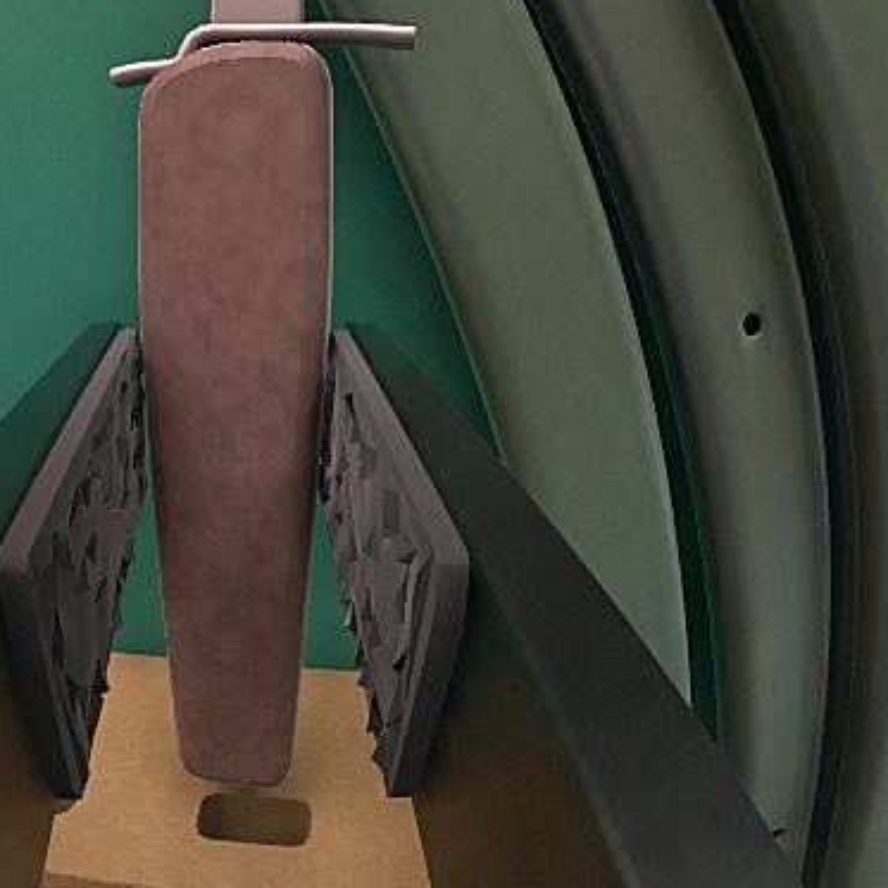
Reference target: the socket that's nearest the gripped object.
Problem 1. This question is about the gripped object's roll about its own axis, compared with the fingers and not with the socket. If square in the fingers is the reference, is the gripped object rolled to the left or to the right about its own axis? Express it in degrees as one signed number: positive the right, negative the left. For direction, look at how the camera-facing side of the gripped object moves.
-12

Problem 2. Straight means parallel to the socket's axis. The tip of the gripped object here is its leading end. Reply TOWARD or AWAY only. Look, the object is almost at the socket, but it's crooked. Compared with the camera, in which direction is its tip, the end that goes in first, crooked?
TOWARD

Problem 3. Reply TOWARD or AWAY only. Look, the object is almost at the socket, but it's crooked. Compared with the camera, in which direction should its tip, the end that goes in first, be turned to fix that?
AWAY

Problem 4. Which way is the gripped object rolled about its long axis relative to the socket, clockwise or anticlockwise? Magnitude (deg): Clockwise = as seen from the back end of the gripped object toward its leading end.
4° clockwise

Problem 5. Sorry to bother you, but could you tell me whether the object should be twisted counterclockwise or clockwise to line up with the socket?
Counterclockwise

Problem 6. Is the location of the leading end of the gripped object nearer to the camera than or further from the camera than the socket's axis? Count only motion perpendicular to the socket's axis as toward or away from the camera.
Further

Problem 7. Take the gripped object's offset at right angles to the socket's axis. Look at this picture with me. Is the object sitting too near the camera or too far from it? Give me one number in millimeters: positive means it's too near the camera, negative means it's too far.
-3.0 mm
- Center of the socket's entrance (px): [254, 819]
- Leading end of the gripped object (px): [237, 769]
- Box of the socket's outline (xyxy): [195, 793, 312, 847]
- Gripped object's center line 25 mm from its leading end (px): [237, 647]
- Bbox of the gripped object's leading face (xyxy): [185, 744, 287, 795]
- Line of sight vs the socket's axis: 39°
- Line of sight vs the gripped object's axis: 45°
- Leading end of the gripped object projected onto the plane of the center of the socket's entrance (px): [238, 806]
